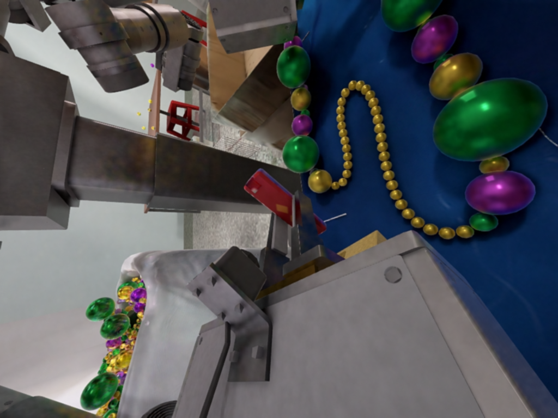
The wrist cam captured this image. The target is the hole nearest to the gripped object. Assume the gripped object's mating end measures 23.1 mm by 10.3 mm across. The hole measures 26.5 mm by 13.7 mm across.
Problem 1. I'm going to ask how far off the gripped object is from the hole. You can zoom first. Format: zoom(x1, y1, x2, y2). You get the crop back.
zoom(230, 160, 360, 290)
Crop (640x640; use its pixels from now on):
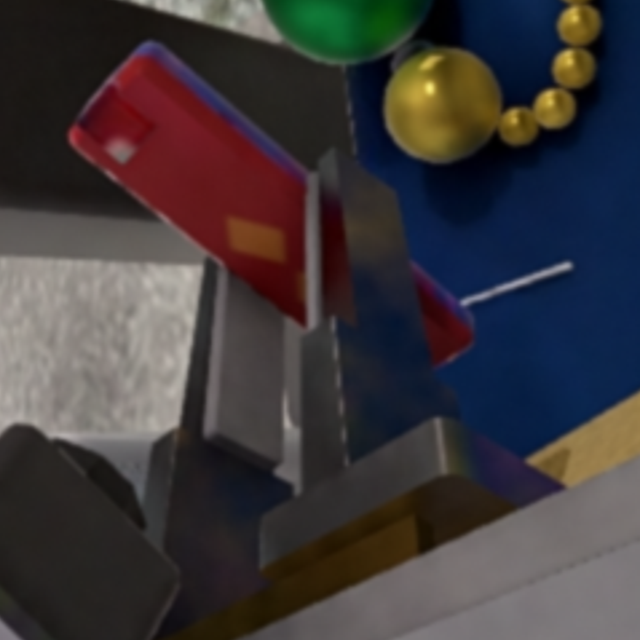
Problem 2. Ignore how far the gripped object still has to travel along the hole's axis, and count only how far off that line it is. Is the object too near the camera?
No
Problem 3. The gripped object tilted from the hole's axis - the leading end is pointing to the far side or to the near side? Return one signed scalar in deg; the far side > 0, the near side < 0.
+20
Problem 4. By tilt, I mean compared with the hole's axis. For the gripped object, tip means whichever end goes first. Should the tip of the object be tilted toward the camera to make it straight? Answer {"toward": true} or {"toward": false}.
{"toward": true}
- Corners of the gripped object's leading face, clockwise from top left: (392, 370), (477, 315), (479, 348), (389, 403)
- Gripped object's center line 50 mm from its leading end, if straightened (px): (253, 173)
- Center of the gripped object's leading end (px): (433, 359)
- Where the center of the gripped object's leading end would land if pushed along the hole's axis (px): (528, 458)
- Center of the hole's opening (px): (510, 496)
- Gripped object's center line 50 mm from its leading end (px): (238, 198)
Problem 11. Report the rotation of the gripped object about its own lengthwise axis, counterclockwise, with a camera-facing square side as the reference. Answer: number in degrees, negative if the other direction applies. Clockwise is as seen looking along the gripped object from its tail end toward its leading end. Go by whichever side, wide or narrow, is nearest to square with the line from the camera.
-32
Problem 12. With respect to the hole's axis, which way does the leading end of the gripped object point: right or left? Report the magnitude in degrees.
Right, 6°
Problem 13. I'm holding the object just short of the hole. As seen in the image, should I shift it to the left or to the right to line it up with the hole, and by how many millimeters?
To the left, 7.2 mm
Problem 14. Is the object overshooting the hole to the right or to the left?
right
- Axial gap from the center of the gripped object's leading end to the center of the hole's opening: 25.9 mm
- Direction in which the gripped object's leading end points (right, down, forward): [0.75, 0.61, 0.27]
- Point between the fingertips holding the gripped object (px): (296, 229)
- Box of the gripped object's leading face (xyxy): [389, 315, 479, 403]
